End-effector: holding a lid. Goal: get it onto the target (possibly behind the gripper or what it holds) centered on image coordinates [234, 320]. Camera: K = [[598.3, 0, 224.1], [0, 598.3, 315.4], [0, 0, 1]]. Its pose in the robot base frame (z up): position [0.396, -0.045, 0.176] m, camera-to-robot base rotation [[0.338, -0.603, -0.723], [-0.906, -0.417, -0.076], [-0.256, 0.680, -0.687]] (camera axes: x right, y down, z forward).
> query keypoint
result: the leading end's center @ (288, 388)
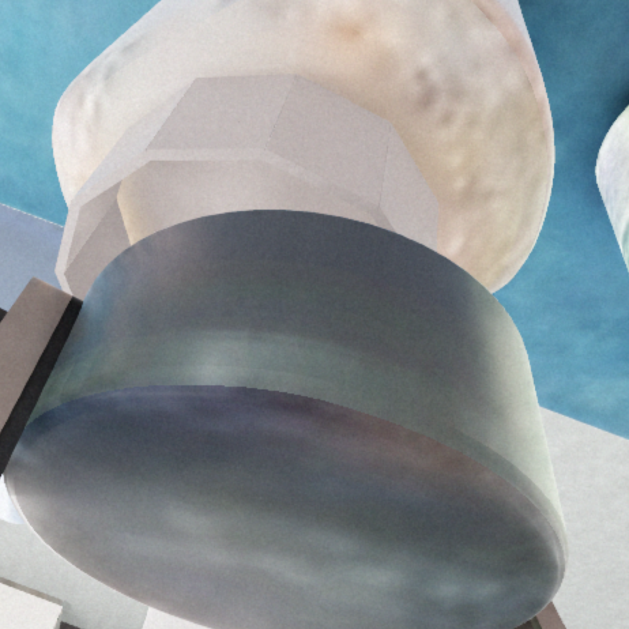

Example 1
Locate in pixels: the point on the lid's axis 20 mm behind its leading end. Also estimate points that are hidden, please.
(267, 523)

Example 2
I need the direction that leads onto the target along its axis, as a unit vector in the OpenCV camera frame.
[0.26, -0.68, 0.69]

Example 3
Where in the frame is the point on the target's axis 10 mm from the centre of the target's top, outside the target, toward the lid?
(216, 372)

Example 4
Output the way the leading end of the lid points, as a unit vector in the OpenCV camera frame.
[0.19, -0.71, 0.68]

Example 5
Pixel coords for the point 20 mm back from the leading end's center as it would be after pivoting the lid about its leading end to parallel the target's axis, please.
(257, 519)

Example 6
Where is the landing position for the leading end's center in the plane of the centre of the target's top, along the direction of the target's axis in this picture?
(295, 357)

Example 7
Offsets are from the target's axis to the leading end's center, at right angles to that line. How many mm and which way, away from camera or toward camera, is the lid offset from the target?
3.9 mm away from the camera.

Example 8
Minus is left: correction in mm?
-10.0 mm

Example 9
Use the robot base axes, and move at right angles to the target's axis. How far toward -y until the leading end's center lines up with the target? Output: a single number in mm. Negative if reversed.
-10.6

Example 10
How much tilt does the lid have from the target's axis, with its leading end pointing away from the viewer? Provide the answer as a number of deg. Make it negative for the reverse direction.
-0.7

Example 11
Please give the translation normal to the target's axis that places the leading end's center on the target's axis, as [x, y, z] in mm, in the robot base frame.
[1.7, 10.6, 0.0]

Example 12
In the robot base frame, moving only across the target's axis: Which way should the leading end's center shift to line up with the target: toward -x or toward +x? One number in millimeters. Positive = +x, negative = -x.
+1.7

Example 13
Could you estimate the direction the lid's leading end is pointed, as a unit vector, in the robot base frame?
[0.00, 0.07, -1.00]

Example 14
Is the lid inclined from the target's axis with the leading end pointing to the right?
no
